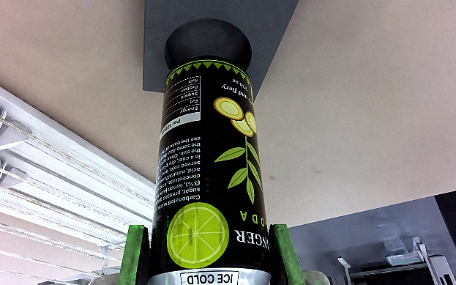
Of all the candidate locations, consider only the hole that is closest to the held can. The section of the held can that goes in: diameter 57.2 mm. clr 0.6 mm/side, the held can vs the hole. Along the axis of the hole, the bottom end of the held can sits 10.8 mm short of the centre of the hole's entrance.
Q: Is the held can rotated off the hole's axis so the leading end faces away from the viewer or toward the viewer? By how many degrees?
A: 3° toward

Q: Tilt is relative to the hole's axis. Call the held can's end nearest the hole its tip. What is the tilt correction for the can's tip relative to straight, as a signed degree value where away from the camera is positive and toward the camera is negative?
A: +3°

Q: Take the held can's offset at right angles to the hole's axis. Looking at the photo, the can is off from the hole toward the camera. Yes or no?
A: No

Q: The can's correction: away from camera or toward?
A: Toward the camera.
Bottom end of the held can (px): (208, 80)
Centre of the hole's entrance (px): (208, 57)
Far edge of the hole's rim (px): (208, 88)
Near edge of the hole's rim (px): (207, 18)
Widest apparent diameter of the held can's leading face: 70 px
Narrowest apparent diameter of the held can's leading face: 49 px
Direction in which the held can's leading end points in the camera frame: [-0.04, -0.84, 0.54]
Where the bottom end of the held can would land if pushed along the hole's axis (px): (207, 69)
